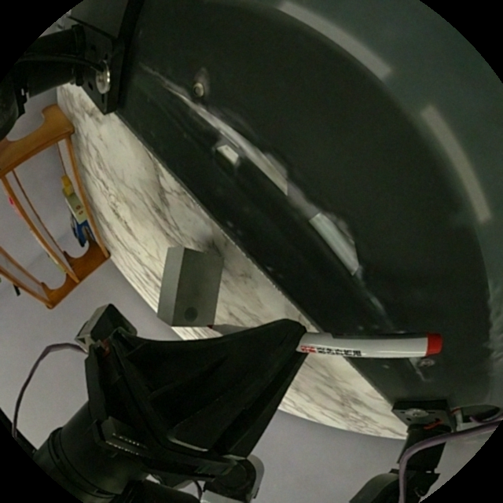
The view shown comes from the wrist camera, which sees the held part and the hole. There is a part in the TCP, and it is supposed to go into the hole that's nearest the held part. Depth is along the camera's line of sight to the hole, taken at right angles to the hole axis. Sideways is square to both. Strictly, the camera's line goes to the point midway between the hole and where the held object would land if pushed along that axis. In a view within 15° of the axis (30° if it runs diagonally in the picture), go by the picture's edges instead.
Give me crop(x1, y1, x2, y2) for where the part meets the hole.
crop(160, 280, 260, 380)
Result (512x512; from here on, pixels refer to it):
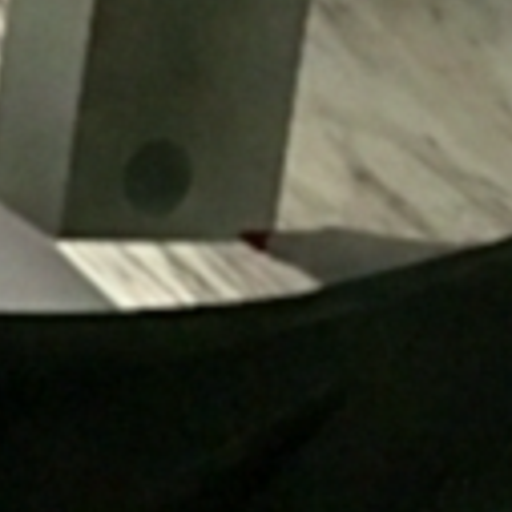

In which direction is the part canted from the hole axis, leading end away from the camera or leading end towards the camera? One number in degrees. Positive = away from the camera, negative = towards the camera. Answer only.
-5
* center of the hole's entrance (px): (158, 177)
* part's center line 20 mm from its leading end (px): (353, 260)
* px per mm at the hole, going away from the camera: 5.5
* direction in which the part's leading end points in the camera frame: [-0.83, 0.08, 0.56]
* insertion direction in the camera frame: [-0.73, 0.00, 0.68]
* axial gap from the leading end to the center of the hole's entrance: 22.9 mm
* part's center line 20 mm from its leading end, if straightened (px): (336, 280)
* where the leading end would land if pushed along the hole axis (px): (153, 195)
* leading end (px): (240, 237)
